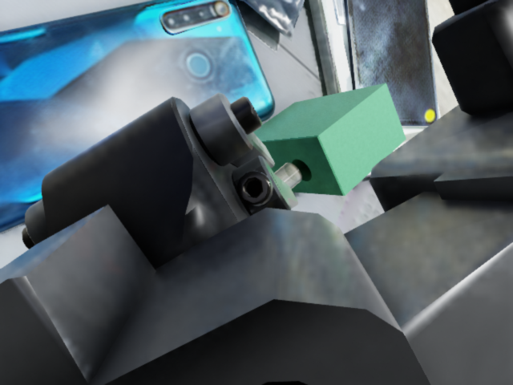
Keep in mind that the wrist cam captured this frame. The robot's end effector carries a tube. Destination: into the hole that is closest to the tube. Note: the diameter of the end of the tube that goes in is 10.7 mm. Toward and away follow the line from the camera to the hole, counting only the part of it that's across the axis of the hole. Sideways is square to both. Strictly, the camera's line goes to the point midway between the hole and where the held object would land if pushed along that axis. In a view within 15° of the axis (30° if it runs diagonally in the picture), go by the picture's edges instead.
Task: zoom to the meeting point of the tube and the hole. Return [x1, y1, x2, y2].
[240, 110, 340, 210]
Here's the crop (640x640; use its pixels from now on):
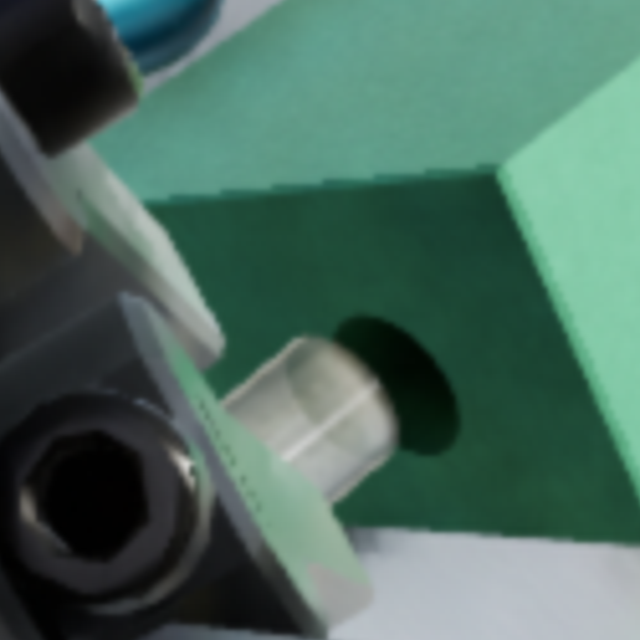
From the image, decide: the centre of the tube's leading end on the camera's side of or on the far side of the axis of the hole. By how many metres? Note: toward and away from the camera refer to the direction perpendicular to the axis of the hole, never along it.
0.002 m to the far side
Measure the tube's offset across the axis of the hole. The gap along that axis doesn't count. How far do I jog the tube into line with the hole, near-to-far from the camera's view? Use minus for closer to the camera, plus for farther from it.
-2 mm
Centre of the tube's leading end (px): (341, 398)
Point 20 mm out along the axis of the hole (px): (205, 540)
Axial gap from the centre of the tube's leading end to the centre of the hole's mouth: 0.003 m
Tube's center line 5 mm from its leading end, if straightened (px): (294, 436)
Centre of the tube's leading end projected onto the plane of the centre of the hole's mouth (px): (367, 377)
